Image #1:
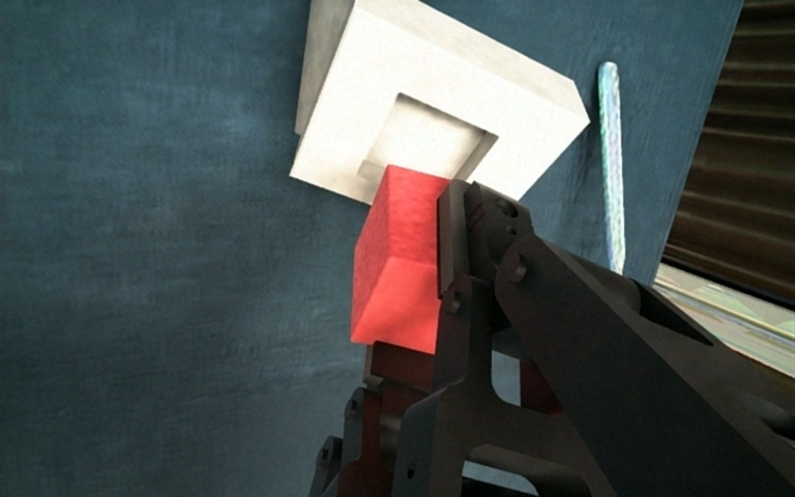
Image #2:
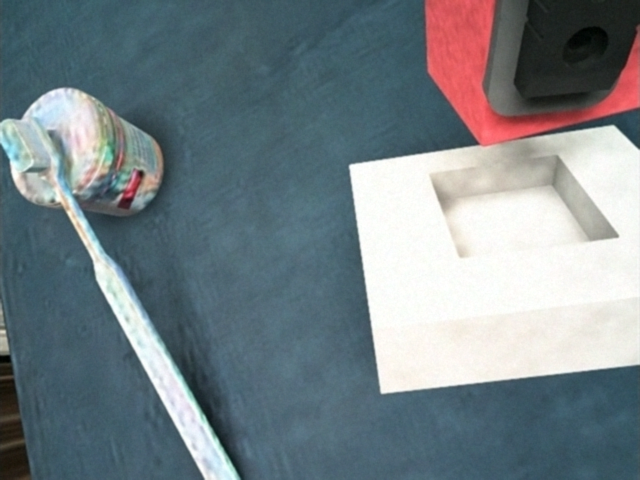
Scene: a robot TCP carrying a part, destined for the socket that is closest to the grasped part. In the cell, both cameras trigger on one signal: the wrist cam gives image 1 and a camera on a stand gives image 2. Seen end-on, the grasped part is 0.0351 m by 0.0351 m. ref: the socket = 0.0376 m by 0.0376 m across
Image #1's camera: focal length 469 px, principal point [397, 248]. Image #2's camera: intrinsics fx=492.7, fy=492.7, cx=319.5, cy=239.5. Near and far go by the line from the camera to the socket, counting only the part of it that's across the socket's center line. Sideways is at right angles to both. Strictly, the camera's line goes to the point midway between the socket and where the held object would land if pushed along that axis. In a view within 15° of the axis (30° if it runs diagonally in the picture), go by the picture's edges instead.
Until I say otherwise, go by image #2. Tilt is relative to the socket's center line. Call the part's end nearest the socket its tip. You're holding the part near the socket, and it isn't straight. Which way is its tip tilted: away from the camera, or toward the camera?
away
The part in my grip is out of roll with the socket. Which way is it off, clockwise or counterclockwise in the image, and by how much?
Counterclockwise, by 7°.
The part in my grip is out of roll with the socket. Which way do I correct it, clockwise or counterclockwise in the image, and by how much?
Clockwise, by 7°.
